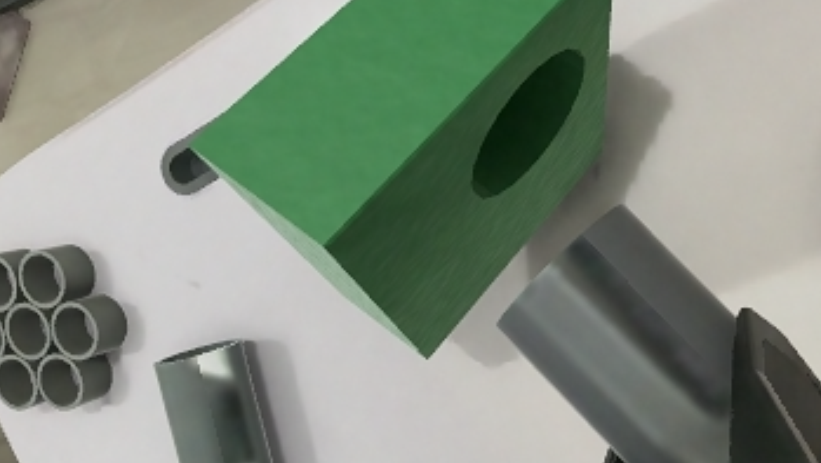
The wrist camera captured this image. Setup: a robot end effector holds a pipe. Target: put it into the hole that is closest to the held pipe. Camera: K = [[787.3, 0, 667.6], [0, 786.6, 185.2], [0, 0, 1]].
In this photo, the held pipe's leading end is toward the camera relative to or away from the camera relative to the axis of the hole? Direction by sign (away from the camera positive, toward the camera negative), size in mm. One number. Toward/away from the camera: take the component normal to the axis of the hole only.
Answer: -17.1
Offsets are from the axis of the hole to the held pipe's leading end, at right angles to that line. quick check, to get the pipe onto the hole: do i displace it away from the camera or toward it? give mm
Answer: away from the camera, 17.1 mm
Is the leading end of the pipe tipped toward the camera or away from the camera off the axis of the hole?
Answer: Toward
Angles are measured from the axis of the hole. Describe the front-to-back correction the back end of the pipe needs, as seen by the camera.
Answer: Leaning toward the camera
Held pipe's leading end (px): x=561, y=265
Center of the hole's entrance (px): x=531, y=125
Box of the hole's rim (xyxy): [471, 48, 584, 198]
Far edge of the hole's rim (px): x=550, y=144
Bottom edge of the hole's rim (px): x=478, y=198
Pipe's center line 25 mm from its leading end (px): x=637, y=342
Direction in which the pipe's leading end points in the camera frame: [-0.71, -0.70, 0.08]
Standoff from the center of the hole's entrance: 32.0 mm
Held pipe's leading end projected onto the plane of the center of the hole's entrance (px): x=455, y=189
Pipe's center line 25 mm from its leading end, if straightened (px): x=649, y=327
